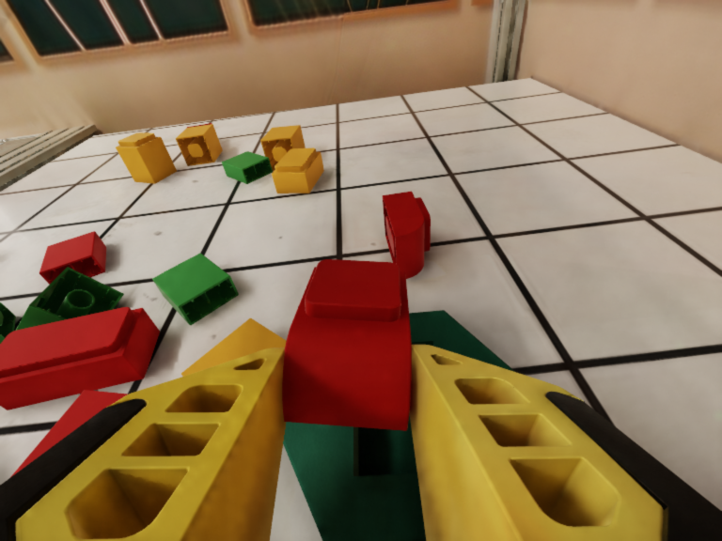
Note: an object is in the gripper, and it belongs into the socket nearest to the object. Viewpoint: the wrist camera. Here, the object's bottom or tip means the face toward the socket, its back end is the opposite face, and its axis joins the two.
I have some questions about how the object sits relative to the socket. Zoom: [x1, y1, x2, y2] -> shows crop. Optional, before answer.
[190, 221, 510, 541]
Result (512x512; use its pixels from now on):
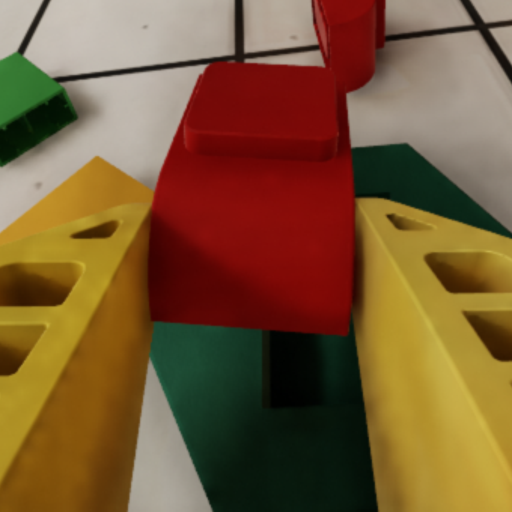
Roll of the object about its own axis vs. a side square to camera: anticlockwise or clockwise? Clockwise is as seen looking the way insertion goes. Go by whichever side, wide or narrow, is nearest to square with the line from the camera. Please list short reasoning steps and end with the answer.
Across its bottom, its midline runs from x=180, y=216 to x=342, y=227
Square to the camera, that would run from x=178, y=221 to x=342, y=222
So it's rolled about 5° clockwise
=> clockwise
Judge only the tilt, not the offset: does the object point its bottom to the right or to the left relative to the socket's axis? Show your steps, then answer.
Bottom at x=260, y=221
20 mm back along its center line: x=261, y=137
If it were straight, that would be at x=245, y=151
The difference has a component of 16.9 px to the right
At about 5.72 px/mm, that's 16.9 / 5.72 = 3.0 mm
Its back end leans asin(3.0 / 20) = 9° that way, so its bottom points to the left
=> left
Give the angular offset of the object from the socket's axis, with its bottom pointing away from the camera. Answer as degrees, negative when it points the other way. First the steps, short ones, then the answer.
Bottom at x=260, y=221
20 mm back along its center line: x=261, y=137
If it were straight, that would be at x=245, y=151
The difference has a component of 14.3 px further from the camera
At about 4.1 px/mm, that's 14.3 / 4.1 = 3.5 mm
Its back end leans asin(3.5 / 20) = 10° that way, so its bottom points nearer to the camera
=> -10
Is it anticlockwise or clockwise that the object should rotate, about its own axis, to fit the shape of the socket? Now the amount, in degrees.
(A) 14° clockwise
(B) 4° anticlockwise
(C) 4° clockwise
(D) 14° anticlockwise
B
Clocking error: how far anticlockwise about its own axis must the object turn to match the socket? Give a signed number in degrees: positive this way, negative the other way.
4
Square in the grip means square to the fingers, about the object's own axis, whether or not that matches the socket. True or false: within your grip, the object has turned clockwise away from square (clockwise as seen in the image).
True
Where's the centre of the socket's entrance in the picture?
x=335, y=284
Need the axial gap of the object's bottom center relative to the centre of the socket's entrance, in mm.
25.3
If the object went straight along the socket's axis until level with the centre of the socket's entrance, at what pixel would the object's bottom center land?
x=275, y=289
